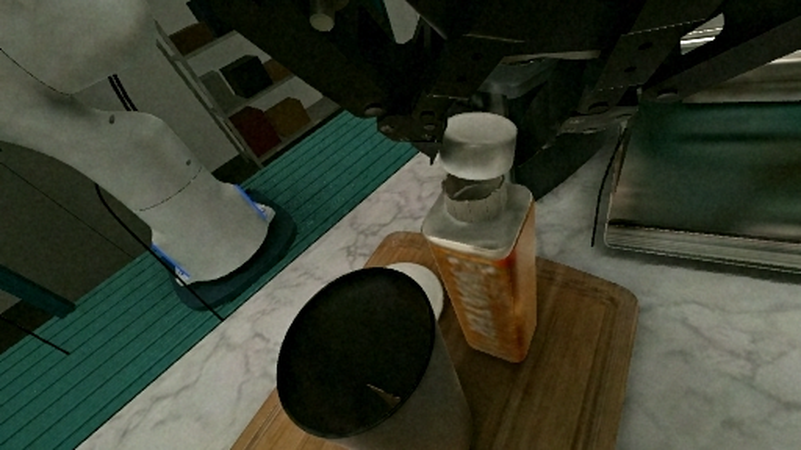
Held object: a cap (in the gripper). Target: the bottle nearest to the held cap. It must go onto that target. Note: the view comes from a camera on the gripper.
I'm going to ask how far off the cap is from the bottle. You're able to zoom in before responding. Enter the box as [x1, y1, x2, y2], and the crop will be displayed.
[400, 110, 560, 270]
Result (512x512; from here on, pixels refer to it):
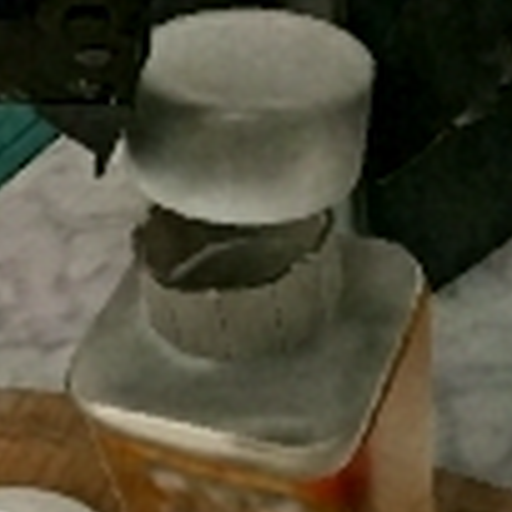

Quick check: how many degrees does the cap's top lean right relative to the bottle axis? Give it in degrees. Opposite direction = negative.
14

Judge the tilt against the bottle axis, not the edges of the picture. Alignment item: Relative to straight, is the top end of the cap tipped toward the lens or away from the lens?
The top end is tipped 3° away from the lens.

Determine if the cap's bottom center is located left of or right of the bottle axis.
Right

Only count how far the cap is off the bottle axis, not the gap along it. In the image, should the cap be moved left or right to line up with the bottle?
Left

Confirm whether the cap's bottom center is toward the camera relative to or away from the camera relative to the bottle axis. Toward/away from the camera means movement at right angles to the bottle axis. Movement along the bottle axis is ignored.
Away

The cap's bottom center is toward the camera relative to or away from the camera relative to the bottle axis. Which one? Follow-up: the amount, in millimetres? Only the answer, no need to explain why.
7 mm away
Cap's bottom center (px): (239, 163)
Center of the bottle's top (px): (229, 226)
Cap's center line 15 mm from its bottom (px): (247, 87)
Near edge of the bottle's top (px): (241, 292)
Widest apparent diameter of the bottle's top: 205 px
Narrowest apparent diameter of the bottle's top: 122 px
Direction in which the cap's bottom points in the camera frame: [0.06, 0.74, 0.67]
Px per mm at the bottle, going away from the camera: 3.4
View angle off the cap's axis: 59°
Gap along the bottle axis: 9 mm
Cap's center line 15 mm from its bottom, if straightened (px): (225, 93)
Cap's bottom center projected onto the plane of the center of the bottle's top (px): (246, 199)
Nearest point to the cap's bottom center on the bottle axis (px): (221, 190)
